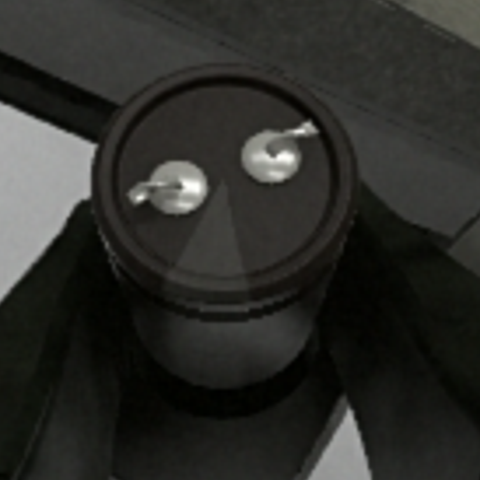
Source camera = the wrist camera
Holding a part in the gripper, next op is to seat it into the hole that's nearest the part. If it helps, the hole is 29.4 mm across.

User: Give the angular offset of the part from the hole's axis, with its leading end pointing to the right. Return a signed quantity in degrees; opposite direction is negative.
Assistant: -1.1

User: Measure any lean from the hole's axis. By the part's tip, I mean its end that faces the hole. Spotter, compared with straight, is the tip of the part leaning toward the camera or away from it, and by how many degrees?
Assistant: Away from the camera, 8.7°

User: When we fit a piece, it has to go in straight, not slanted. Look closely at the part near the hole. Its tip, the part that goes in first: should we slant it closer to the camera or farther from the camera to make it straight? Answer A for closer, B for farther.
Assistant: A

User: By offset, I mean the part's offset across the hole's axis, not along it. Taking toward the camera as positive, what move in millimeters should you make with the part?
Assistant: 4.0 mm

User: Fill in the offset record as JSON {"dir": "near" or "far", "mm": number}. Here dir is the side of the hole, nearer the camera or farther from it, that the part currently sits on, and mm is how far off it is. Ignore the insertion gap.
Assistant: {"dir": "far", "mm": 4.0}

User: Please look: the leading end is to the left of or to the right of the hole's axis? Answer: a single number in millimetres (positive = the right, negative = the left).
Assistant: 0.3

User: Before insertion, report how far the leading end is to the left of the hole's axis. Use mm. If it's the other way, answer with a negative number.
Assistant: -0.3
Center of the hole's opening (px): [224, 332]
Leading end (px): [224, 303]
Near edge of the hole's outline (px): [230, 419]
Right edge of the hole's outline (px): [318, 323]
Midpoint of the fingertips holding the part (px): [219, 230]
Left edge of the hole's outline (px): [129, 336]
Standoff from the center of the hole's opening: 2.5 mm
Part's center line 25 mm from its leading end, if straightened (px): [219, 224]
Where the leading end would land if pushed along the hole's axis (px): [224, 309]
